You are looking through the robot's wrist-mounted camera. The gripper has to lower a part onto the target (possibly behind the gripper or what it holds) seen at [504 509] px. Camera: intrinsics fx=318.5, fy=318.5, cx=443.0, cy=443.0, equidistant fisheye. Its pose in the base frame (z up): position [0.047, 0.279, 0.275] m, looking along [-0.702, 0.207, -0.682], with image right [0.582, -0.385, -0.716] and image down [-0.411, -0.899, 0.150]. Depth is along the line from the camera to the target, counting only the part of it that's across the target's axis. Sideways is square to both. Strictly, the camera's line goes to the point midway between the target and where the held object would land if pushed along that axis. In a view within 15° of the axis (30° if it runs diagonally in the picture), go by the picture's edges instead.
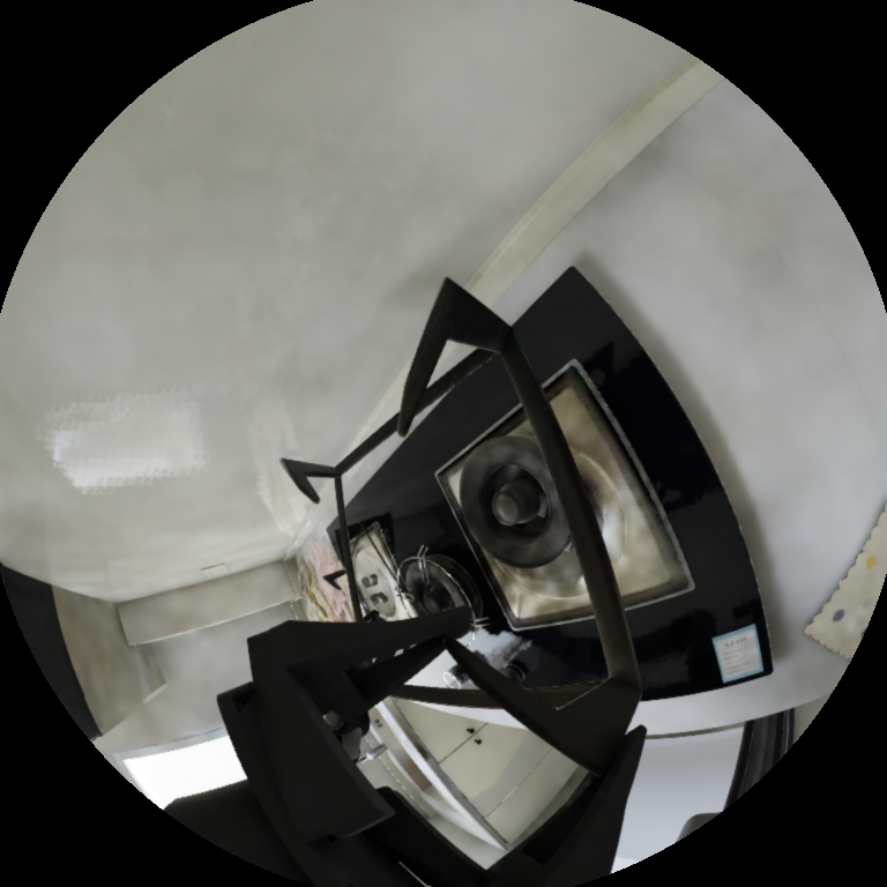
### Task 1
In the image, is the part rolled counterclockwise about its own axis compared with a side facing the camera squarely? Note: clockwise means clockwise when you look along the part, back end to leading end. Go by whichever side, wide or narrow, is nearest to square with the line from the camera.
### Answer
yes

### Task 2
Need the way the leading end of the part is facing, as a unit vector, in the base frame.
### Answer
[-0.18, -0.28, -0.94]

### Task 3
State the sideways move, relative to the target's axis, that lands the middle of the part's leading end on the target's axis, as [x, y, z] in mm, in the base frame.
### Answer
[-6.1, 2.4, 0.0]

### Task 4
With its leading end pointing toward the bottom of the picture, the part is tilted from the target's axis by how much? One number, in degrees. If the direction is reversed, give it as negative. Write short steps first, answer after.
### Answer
Leading end at (428, 551)
50 mm back along its center line: (365, 555)
If it were straight, that would be at (364, 580)
The difference has a component of 22.5 px toward the top of the picture
At about 1.74 px/mm, that's 22.5 / 1.74 = 12.9 mm
Its back end leans asin(12.9 / 50) = 15° that way, so its leading end points toward the bottom of the picture
So: 15

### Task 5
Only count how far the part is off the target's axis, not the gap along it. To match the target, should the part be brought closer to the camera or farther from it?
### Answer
Farther

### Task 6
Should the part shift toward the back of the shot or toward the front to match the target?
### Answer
Toward the back

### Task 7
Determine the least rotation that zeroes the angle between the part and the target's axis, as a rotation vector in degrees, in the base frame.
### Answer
[16, -10, 0]

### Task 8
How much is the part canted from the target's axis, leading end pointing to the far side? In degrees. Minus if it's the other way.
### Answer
12

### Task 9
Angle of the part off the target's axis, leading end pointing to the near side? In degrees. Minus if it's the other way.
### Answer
-12

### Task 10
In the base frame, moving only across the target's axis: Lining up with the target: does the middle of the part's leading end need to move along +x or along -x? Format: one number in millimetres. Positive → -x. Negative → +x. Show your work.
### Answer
Move toward the bottom of the picture ≈ -2.9 mm, along [0.10, -1.00, 0.00]
Move to the far side ≈ 5.8 mm, along [-1.00, -0.10, 0.00]
x: -2.9 × 0.1 + 5.8 × -1.0 = -6.1 mm
So: 6.1

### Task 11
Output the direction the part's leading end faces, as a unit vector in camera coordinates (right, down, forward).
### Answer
[0.68, 0.18, 0.71]

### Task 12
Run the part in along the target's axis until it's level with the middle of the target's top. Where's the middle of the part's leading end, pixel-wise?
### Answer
(510, 509)

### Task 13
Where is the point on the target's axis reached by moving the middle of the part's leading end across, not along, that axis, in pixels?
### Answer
(422, 549)
